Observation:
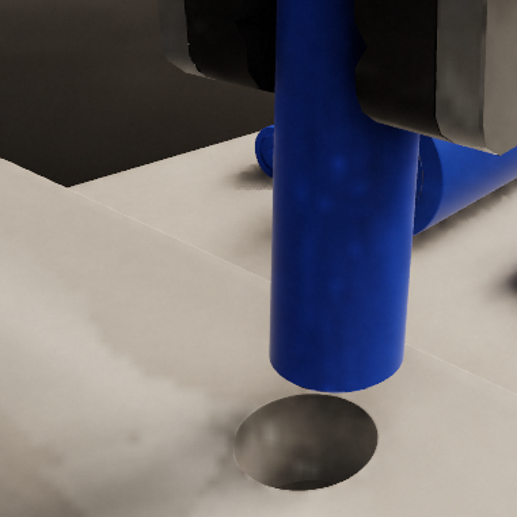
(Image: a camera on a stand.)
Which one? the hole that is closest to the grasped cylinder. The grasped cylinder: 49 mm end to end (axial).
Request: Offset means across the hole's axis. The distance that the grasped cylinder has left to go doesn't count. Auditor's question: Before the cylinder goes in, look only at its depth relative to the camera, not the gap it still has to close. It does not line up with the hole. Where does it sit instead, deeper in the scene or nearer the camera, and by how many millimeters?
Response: Deeper in the scene, 2.9 mm
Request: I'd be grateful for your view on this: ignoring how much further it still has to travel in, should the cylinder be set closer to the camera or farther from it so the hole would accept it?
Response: closer
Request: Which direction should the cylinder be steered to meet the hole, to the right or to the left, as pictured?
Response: It should be steered to the left.
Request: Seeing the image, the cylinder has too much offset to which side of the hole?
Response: The right
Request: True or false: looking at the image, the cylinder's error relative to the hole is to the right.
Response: True
